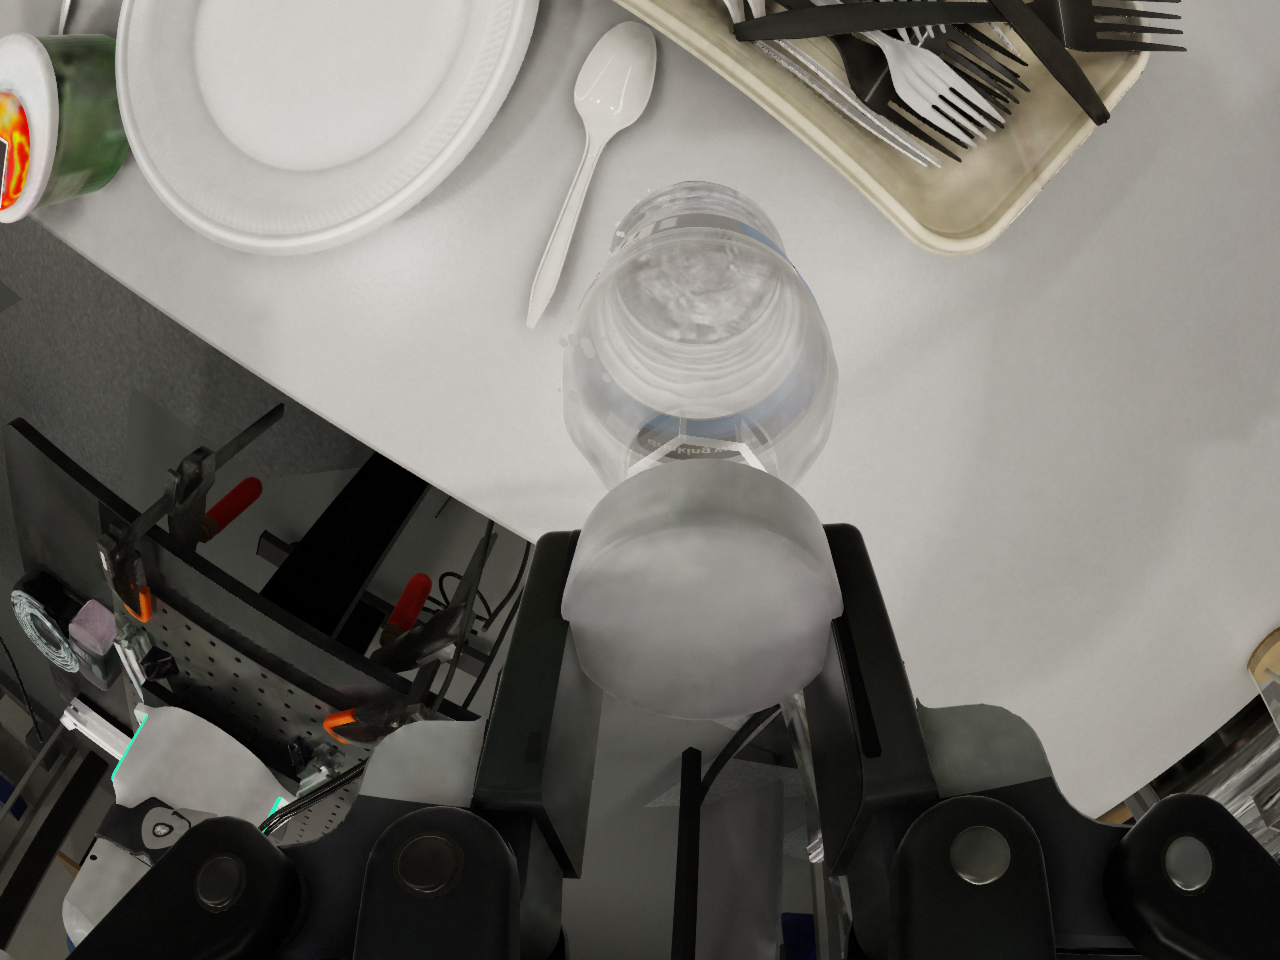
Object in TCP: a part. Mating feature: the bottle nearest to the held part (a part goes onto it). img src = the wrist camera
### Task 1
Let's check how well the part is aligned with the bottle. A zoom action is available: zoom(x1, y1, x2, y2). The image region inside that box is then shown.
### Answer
zoom(480, 330, 910, 760)
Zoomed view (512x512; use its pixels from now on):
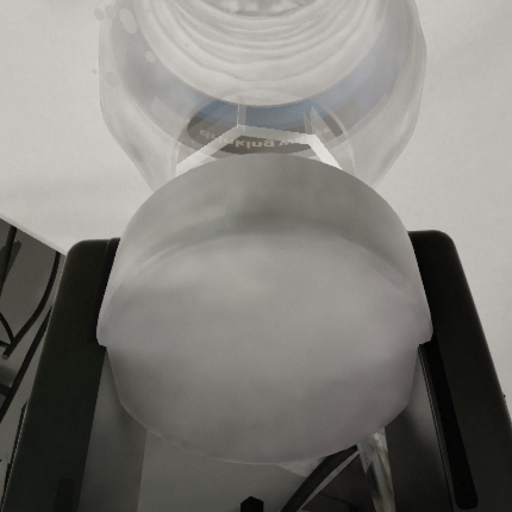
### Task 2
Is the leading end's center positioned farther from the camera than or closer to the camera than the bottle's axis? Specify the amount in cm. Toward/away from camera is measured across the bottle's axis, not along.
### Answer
0.53 cm closer
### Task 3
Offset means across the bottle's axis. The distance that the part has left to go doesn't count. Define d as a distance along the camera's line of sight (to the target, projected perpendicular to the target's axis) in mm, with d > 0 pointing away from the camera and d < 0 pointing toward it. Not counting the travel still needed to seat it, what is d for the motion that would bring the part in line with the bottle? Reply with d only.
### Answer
5.3
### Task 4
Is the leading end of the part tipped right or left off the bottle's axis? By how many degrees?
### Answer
0.2 degrees right
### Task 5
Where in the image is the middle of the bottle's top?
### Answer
[263, 209]
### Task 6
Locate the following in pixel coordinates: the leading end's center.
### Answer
[265, 280]
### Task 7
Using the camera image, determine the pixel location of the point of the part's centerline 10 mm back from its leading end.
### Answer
[264, 350]
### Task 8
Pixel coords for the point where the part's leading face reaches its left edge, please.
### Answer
[117, 279]
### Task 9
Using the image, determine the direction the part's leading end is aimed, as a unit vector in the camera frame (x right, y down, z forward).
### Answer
[0.08, -0.51, 0.86]
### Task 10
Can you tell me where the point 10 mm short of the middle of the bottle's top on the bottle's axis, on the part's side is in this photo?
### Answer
[263, 256]
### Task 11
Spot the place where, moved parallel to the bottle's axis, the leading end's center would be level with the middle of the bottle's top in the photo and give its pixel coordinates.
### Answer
[264, 172]
